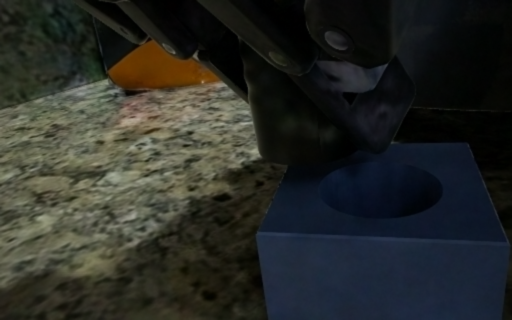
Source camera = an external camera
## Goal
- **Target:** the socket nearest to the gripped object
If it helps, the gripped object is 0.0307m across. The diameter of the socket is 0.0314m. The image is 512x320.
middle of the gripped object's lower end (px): [311, 140]
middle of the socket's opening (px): [378, 186]
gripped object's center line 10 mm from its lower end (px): [307, 107]
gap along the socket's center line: 10.0 mm
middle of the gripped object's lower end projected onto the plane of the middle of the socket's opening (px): [314, 172]
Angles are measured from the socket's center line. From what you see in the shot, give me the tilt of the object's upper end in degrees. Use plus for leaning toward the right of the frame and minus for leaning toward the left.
-2°
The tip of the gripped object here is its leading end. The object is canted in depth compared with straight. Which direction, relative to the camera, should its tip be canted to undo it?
Toward the camera
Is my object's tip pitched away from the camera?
Yes.
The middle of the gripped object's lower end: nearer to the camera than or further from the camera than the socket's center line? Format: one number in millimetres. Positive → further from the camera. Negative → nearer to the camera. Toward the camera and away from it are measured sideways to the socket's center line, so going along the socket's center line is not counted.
10.6
